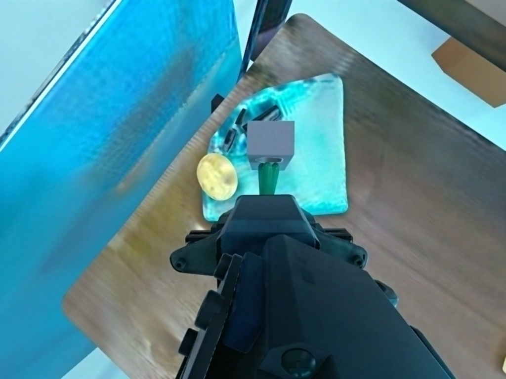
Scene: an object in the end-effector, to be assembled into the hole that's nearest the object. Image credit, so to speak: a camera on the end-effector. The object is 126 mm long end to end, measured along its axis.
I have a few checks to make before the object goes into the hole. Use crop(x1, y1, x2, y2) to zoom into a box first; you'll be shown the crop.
crop(220, 120, 320, 220)
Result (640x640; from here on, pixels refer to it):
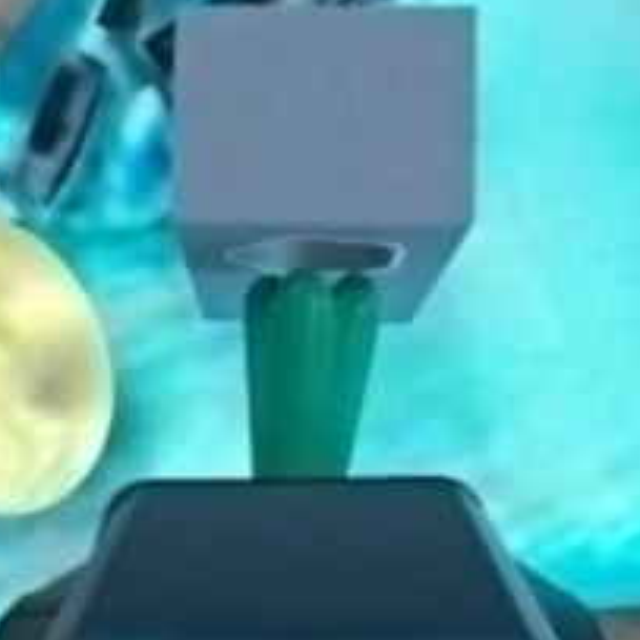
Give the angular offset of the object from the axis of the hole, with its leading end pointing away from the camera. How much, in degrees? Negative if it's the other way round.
0
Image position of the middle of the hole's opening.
(318, 257)
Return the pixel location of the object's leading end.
(317, 274)
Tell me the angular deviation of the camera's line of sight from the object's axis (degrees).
78
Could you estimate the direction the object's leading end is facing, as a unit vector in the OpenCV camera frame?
[0.05, -1.00, 0.07]
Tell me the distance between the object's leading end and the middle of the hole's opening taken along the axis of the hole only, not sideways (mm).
3
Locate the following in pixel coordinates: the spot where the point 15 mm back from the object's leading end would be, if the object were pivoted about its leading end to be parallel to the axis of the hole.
(314, 392)
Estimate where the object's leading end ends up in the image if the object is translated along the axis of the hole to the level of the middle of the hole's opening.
(317, 252)
